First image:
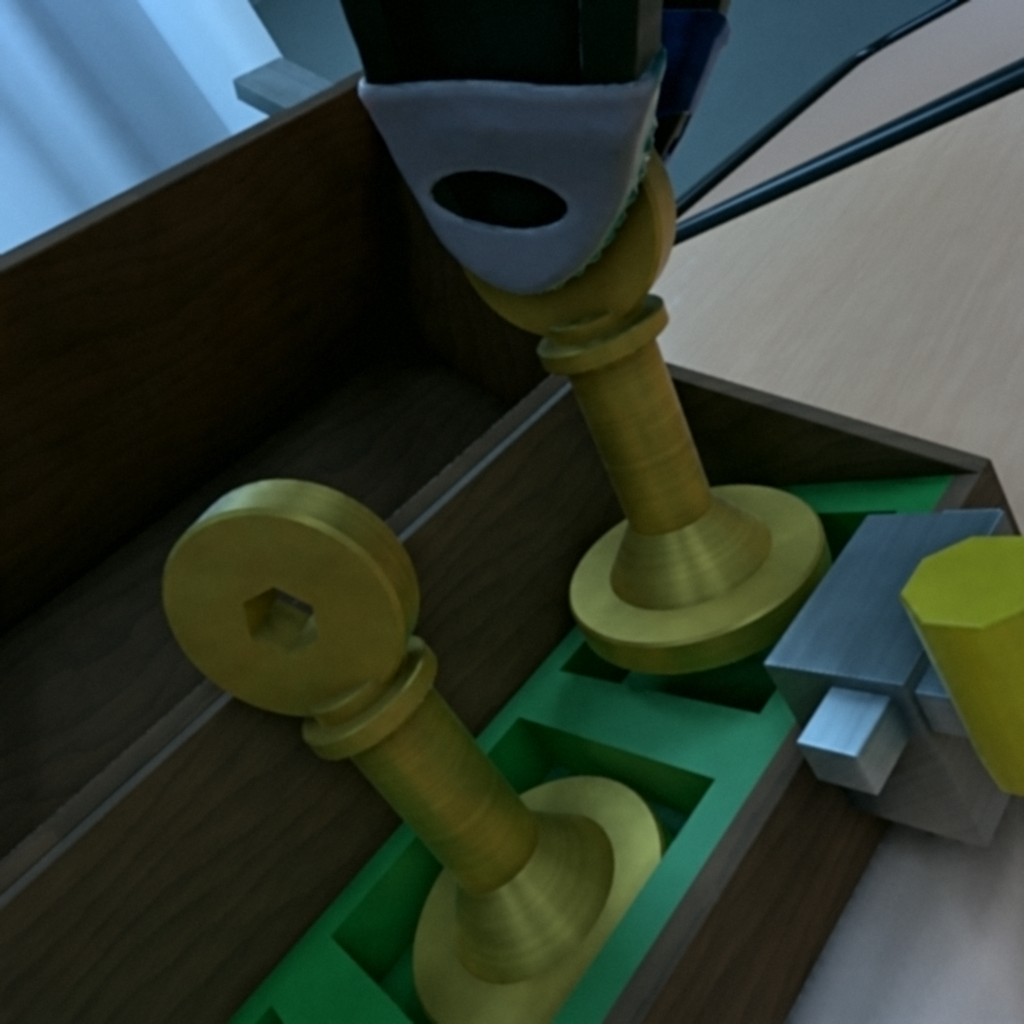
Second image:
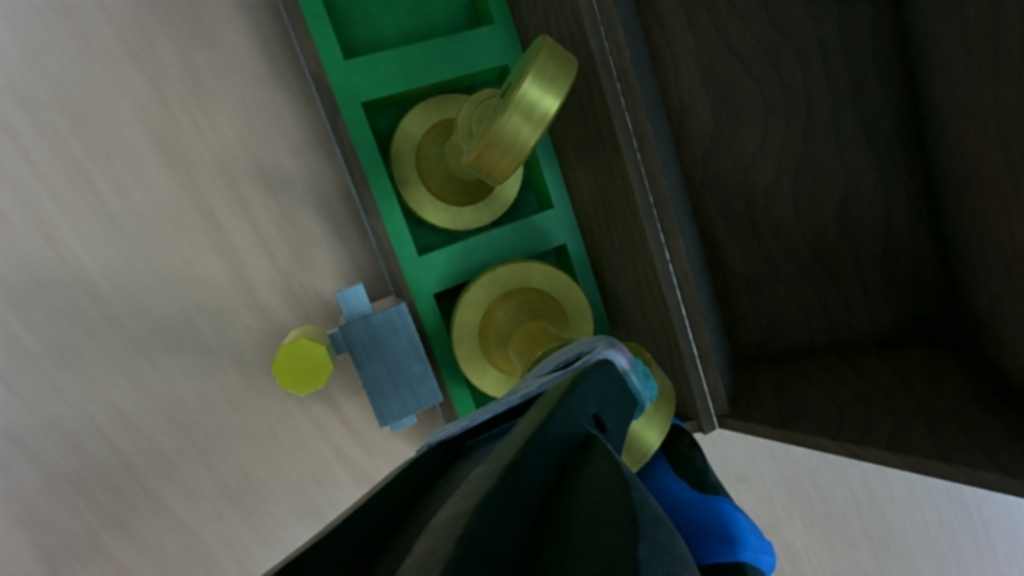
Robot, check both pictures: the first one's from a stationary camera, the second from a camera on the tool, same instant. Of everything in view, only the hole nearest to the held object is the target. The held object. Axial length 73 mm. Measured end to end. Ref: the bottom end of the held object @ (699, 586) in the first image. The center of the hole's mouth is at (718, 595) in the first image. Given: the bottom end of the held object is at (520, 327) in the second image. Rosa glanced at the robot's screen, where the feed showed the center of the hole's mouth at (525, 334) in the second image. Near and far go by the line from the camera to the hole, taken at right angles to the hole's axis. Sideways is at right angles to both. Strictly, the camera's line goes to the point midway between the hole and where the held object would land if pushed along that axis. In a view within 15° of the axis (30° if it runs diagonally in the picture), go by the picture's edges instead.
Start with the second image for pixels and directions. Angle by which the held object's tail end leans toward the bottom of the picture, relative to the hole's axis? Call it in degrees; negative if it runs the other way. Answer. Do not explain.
8
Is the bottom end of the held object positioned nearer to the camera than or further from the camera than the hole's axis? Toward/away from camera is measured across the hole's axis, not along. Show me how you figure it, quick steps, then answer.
The second image: leading end at (520, 327), hole at (525, 334)
The first image: leading end at (699, 586), hole at (718, 595)
Let g be the gap along the axis, d the offset away from the second image's camera, and s the offset downward in the second image
s ≈ -1.2 mm
In the second image it looks -2.1 mm out along the axis: 0.36 g + 0.93 d + 0.01 s = -2.1
In the first image it looks 2.6 mm out along the axis: 0.85 g + 0.52 d - 0.06 s = 2.6
Solving: g = 5.7 mm, d = -4.5 mm
Final answer: nearer
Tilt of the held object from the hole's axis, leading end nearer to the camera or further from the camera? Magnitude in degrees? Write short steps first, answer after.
Leading end at (520, 327)
50 mm back along its center line: (574, 394)
If it were straight, that would be at (605, 365)
The difference has a component of 15.3 px nearer to the camera
At about 4.7 px/mm, that's 15.3 / 4.7 = 3.3 mm
Its tail end leans asin(3.3 / 50) = 4° that way, so its leading end points further from the camera
Final answer: 4° further
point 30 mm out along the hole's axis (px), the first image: (631, 448)
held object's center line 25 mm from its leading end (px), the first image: (648, 452)
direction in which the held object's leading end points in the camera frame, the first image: [0.40, 0.81, 0.42]
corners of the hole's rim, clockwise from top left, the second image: (431, 293), (566, 241), (608, 371), (483, 430)
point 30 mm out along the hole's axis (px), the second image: (566, 354)
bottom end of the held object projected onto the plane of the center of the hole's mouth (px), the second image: (514, 325)
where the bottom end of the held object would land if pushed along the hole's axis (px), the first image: (715, 613)
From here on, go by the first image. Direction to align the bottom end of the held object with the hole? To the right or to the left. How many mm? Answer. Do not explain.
1.8 mm right
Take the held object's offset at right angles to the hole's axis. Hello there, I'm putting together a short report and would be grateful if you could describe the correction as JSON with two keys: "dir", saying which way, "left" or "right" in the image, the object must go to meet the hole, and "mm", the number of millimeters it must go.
{"dir": "right", "mm": 1.8}
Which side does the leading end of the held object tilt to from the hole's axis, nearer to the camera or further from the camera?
further
